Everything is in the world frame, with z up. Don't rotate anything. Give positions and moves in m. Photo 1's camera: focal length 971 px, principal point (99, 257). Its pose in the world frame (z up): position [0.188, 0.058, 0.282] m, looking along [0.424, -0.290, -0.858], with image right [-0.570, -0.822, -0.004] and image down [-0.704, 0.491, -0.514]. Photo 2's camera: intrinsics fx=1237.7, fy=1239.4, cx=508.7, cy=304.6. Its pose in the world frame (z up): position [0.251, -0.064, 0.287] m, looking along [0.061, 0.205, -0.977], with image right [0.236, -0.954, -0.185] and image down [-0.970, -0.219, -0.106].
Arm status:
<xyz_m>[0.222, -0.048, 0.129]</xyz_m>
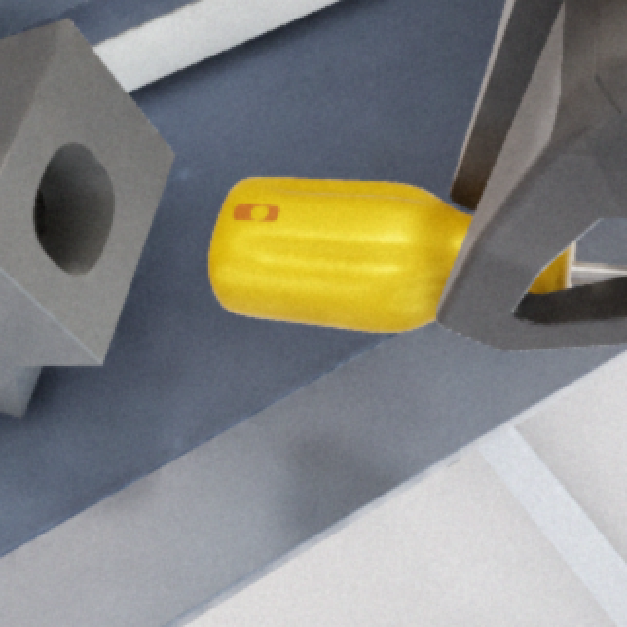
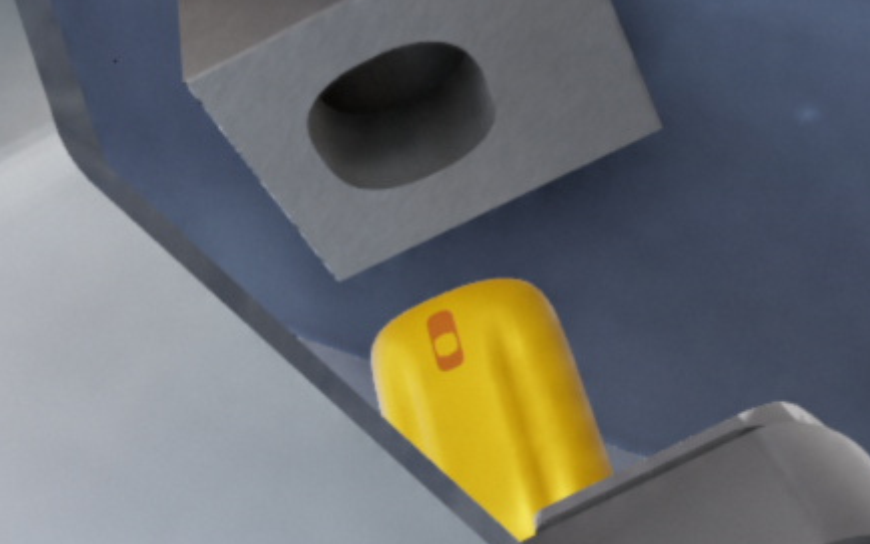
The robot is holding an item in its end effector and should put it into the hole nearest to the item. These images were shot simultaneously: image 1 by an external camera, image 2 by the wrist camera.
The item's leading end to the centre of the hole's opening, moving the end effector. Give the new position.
[0.250, -0.030, 0.122]
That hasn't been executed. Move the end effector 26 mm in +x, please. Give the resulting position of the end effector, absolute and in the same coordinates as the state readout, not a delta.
[0.248, -0.048, 0.129]
